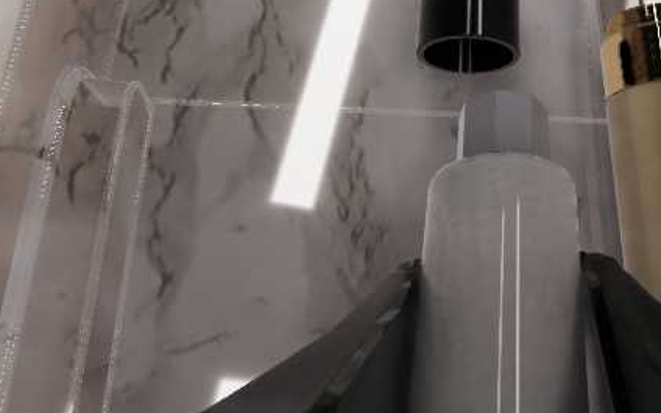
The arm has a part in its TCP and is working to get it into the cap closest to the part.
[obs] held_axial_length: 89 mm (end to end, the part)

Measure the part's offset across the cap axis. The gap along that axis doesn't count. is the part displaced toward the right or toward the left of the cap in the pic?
toward the right

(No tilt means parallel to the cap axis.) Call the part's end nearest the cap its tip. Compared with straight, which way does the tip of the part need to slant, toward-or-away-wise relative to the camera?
Toward the camera

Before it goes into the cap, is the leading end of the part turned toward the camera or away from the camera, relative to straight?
away

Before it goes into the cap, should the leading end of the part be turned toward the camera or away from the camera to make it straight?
toward

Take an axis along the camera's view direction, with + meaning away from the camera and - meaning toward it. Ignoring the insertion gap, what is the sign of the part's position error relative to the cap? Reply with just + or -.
-

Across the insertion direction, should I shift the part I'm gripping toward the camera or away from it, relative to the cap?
I should shift it away from the camera.
